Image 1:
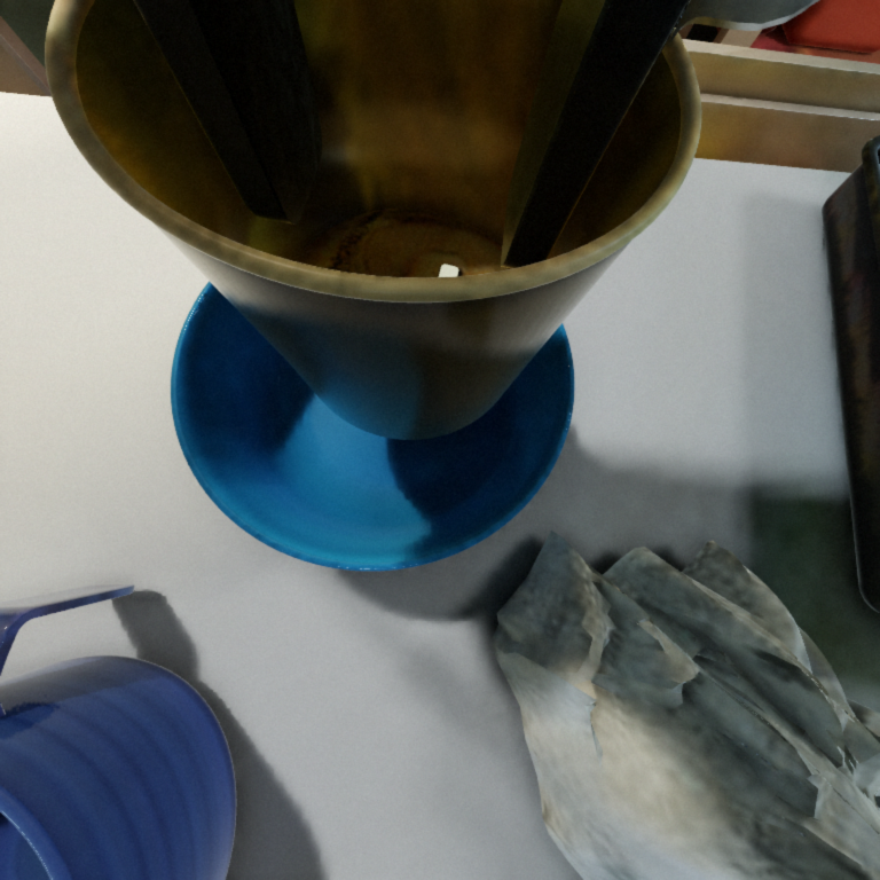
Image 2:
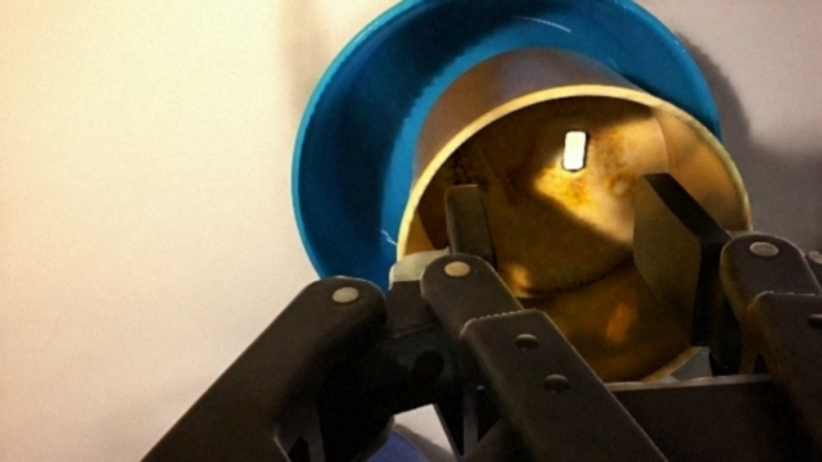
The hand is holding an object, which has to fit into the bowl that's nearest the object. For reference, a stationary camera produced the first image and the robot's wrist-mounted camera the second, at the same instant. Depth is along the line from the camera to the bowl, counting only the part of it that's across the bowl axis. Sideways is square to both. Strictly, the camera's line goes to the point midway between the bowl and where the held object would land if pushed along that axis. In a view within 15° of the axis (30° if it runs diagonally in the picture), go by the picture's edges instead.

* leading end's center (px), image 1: [411, 334]
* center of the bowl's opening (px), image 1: [383, 358]
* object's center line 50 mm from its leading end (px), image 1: [405, 101]
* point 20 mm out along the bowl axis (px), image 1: [373, 314]
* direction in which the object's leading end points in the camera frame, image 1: [-0.08, 0.26, 0.96]
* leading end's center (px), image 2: [532, 169]
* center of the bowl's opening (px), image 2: [505, 195]
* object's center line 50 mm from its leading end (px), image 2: [568, 253]
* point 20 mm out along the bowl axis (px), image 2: [514, 227]
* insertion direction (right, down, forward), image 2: [0.00, -0.45, 0.90]
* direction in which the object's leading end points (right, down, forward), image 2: [0.00, -0.42, 0.91]
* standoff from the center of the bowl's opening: 0.2 cm
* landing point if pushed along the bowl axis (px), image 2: [531, 166]
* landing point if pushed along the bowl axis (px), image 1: [411, 338]

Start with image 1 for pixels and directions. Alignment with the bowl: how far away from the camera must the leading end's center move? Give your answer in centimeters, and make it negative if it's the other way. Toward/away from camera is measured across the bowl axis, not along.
-0.6

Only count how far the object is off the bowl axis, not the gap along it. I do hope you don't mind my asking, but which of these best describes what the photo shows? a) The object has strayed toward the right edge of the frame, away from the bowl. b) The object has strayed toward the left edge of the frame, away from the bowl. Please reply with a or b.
a

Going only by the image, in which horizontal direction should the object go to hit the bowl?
Leftward

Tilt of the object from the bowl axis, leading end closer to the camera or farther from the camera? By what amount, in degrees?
closer, 1.5°

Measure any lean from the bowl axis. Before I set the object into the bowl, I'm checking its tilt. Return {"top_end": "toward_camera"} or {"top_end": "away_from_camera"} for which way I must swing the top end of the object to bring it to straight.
{"top_end": "toward_camera"}
